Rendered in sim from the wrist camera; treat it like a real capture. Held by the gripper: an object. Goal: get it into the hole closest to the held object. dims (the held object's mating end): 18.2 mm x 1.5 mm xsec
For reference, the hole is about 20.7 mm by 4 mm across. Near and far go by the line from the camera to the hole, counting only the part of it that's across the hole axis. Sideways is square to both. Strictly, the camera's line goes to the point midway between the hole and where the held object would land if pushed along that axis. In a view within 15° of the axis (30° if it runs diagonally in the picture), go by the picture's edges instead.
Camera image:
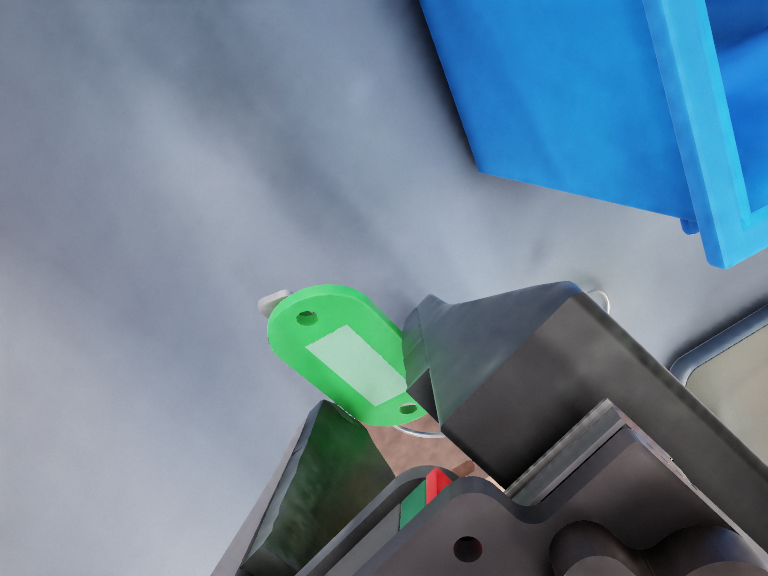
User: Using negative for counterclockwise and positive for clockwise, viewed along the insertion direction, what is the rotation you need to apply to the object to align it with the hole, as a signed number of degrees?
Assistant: -24°
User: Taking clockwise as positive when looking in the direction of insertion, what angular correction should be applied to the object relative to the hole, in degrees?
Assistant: -24°
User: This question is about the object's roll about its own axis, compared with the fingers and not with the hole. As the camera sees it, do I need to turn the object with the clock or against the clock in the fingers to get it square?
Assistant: against
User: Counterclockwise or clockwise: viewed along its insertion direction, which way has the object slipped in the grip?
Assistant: It has slipped clockwise in the grip.
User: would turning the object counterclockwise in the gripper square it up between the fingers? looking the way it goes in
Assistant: yes
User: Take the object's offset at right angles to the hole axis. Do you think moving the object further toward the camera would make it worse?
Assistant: Yes
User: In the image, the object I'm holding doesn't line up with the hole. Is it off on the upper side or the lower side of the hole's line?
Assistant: upper
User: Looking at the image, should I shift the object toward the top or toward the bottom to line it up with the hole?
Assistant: Shift it toward the bottom of the image.
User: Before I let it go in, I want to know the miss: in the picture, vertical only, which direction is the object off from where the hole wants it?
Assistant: Up
